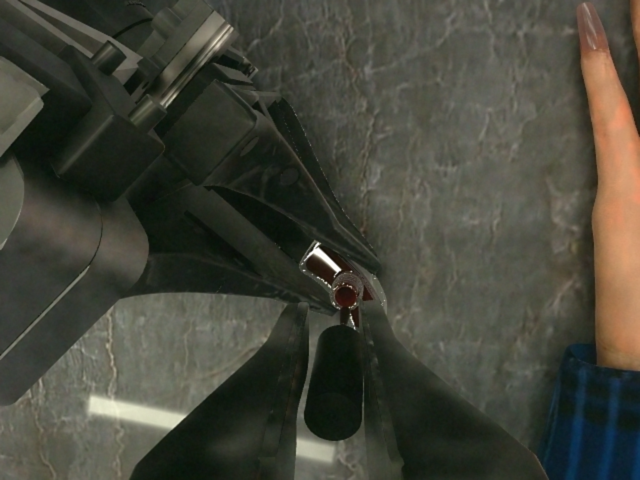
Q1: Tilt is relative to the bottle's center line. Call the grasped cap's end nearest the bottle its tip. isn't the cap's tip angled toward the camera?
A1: yes
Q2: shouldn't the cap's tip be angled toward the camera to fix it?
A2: no
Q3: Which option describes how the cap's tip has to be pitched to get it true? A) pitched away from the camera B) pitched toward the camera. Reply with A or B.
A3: A
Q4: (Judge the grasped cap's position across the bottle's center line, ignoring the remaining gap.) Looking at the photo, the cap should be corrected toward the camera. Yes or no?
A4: Yes
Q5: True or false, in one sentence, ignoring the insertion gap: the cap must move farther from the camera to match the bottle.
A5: False, it must not move farther from the camera.
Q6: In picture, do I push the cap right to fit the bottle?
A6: No
